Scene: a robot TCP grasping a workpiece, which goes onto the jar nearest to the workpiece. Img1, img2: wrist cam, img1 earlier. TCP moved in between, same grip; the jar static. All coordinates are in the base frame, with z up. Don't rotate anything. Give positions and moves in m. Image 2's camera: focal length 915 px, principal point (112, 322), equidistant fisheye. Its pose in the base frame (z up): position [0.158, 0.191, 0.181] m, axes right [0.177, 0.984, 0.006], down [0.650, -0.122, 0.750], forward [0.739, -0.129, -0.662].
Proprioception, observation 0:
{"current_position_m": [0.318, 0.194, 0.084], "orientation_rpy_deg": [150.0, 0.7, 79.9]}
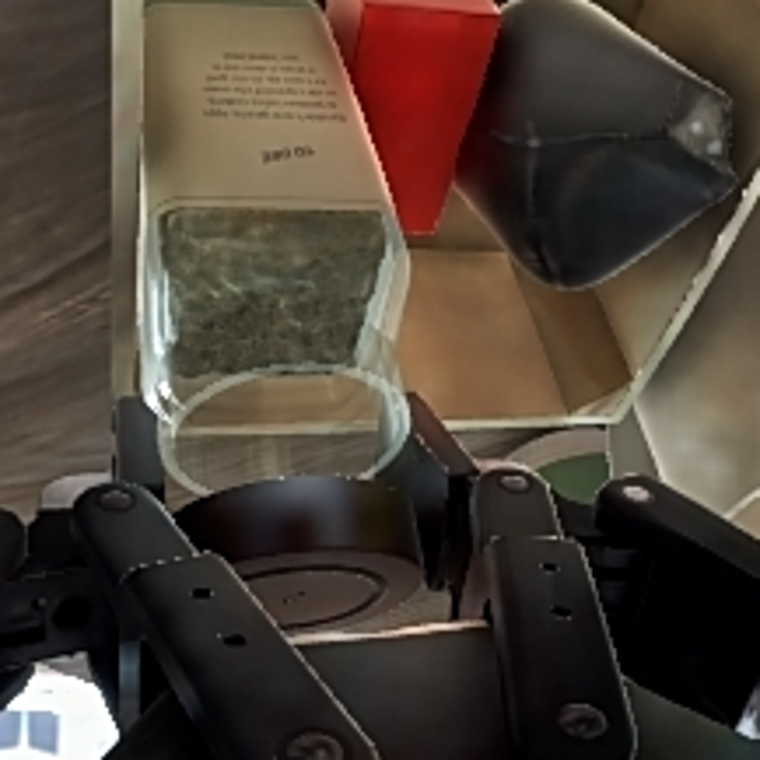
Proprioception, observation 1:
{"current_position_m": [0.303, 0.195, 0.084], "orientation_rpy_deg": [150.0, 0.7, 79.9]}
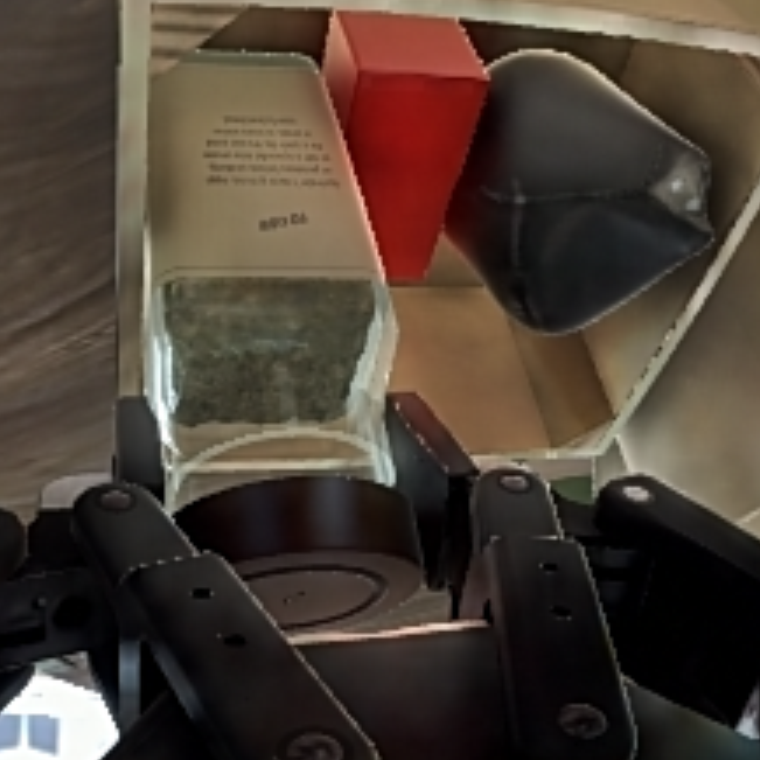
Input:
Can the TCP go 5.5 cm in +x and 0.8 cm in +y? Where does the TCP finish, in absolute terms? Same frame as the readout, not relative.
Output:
[0.358, 0.203, 0.084]
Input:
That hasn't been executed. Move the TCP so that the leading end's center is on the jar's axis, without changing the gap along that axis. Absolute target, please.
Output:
[0.294, 0.194, 0.084]
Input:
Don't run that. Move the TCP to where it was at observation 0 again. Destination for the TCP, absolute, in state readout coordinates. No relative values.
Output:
[0.318, 0.194, 0.084]
